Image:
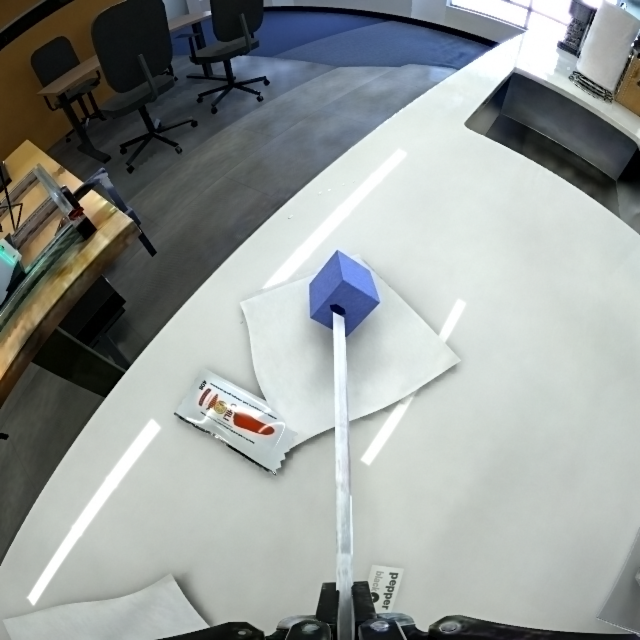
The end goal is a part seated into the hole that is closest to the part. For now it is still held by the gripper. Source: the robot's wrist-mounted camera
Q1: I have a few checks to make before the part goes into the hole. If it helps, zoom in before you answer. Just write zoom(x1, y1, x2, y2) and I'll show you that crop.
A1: zoom(280, 260, 380, 360)
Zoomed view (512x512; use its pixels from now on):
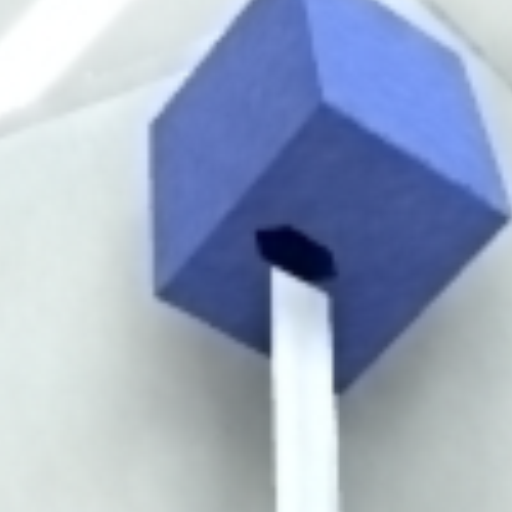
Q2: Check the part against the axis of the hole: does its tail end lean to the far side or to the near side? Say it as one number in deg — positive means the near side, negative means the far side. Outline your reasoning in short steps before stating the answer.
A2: Leading end at [299, 281]
20 mm back along its center line: [304, 409]
If it were straight, that would be at [315, 392]
The difference has a component of 17.2 px to the far side
At about 6.81 px/mm, that's 17.2 / 6.81 = 2.5 mm
Its tail end leans asin(2.5 / 20) = 7° that way, so its leading end points to the near side
=> -7
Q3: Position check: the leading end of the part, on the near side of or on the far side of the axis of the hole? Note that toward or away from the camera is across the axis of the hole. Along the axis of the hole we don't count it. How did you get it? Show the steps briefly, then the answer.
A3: Leading end at [299, 281], hole at [296, 254]
Gap along the axis ≈ 8.4 mm
Pushed straight in, it lands at [293, 239]
Its miss has a component of 14.8 px to the near side
Scale that way ≈ 6.56 px/mm
Offset = 14.8 / 6.56 = 2.3 mm
=> near side
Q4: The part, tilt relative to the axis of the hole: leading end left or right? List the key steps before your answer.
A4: Leading end at [299, 281]
20 mm back along its center line: [304, 409]
If it were straight, that would be at [315, 392]
The difference has a component of 13.0 px left
At about 9.13 px/mm, that's 13.0 / 9.13 = 1.4 mm
Its tail end leans asin(1.4 / 20) = 4° that way, so its leading end points right
=> right
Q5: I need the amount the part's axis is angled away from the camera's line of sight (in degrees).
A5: 45
